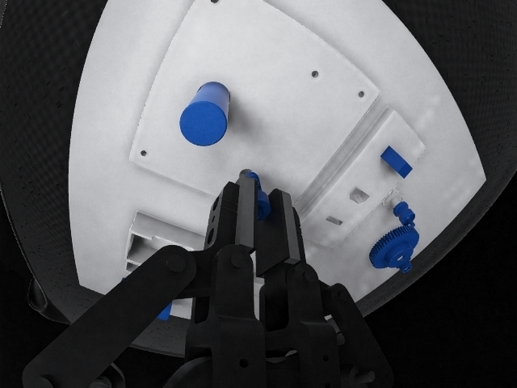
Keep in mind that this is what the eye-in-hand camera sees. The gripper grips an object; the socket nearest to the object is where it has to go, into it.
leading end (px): [251, 178]
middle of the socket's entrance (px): [246, 175]
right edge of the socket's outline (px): [254, 174]
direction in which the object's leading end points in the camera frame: [-0.12, -0.59, 0.80]
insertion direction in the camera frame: [-0.10, -0.60, 0.79]
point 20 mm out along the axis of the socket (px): [249, 196]
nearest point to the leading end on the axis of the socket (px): [247, 184]
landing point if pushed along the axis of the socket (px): [250, 169]

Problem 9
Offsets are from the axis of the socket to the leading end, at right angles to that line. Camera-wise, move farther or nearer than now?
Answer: Farther

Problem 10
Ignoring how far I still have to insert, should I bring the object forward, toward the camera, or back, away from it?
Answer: I should bring it back.

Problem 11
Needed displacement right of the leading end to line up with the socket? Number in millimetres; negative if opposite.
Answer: -2.4

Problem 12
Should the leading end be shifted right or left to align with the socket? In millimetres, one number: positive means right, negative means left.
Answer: -2.4

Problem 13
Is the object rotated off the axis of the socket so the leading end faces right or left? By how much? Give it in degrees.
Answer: Hard to tell from this view: probably between 19° left and 13° right. A closer look or another angle would help.

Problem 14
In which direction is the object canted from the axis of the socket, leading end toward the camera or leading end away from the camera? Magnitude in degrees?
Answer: Unclear from this view: probably between 18° toward and 14° away. I'd look again from closer, or from another side.
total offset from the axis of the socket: 4.4 mm
